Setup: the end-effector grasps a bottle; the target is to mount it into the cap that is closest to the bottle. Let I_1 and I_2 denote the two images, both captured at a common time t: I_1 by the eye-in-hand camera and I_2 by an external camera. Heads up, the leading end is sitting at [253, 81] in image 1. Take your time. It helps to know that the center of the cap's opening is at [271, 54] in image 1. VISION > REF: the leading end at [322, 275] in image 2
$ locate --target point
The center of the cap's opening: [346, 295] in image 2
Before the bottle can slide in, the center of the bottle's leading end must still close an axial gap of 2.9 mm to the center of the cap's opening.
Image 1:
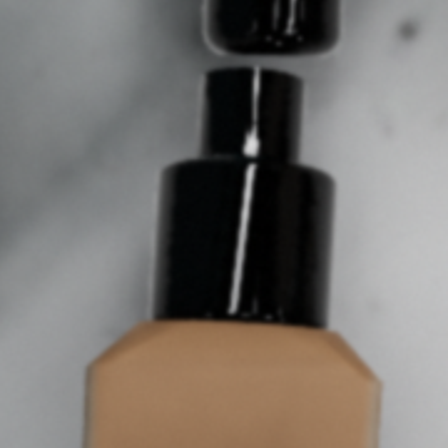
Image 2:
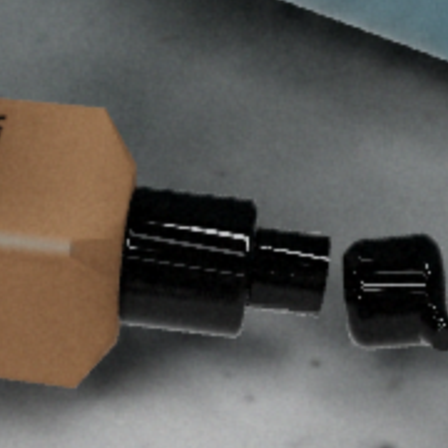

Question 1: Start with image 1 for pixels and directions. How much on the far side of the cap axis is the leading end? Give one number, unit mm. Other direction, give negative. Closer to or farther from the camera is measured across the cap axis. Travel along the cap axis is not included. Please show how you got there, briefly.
Image 1: leading end at [253, 81], cap at [271, 54]
Image 2: leading end at [322, 275], cap at [346, 295]
Let g be the gap along the axis, d the offset away from image 1's camera, and s the offset to the right in image 1
s ≈ -1.9 mm
In image 1 it looks 2.9 mm out along the axis: 1.0 g = 2.9
In image 2 it looks -2.9 mm across the axis (down is positive): 0.68 d + 0.74 s = -2.9
Solving: g = 2.9 mm, d = -2.2 mm
=> -2.2

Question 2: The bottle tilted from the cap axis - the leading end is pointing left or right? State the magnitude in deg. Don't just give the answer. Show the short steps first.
Leading end at [253, 81]
30 mm back along its center line: [238, 358]
If it were straight, that would be at [245, 351]
The difference has a component of 6.2 px left
At about 9.26 px/mm, that's 6.2 / 9.26 = 0.7 mm
Its back end leans asin(0.7 / 30) = 1° that way, so its leading end points right
=> right, 1 degree

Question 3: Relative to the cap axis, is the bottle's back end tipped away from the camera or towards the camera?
towards

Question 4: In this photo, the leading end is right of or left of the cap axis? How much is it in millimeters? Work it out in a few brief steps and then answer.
Leading end at [253, 81], cap at [271, 54]
Gap along the axis ≈ 2.9 mm
Pushed straight in, it lands at [254, 54]
Its miss has a component of 17.5 px left
Scale that way ≈ 9.34 px/mm
Offset = 17.5 / 9.34 = 1.9 mm
=> left, 1.9 mm
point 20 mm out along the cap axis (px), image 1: [266, 234]
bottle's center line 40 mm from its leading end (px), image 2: [33, 241]
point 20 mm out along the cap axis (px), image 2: [202, 307]
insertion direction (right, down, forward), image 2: [0.97, -0.08, -0.24]
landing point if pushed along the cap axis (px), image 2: [344, 273]
